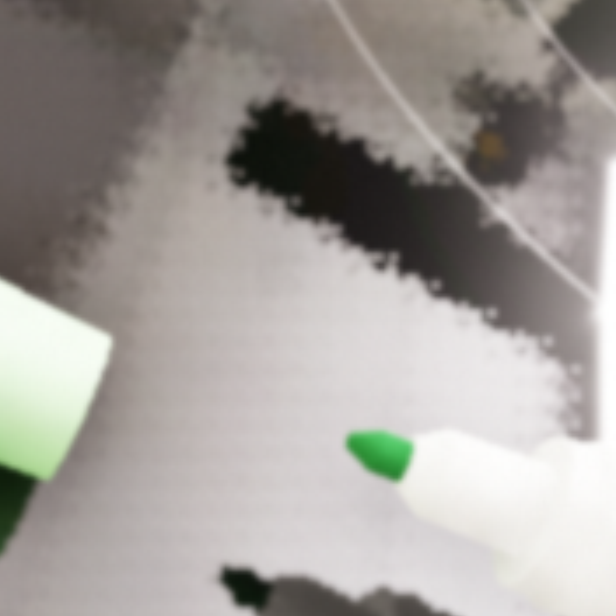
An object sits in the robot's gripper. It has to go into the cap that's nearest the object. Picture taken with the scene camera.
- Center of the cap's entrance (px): (78, 408)

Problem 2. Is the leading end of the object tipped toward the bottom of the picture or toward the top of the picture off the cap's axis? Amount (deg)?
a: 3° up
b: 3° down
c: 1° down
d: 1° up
b
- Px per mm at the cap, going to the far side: 1.0
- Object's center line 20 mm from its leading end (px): (539, 513)
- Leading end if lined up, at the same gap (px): (310, 511)
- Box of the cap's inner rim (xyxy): [49, 344, 108, 473]
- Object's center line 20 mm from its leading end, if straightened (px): (529, 521)

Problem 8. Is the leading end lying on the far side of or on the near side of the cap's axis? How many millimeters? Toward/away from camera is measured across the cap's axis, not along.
Can't tell exactly from this view: probably between 8 mm to the near side and 7 mm to the far side. I'd look again from closer, or from another side.
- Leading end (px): (347, 439)
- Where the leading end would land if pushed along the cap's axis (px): (113, 334)
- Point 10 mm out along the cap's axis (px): (169, 449)
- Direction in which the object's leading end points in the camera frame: [-0.93, -0.36, 0.05]
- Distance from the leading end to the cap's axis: 8 mm
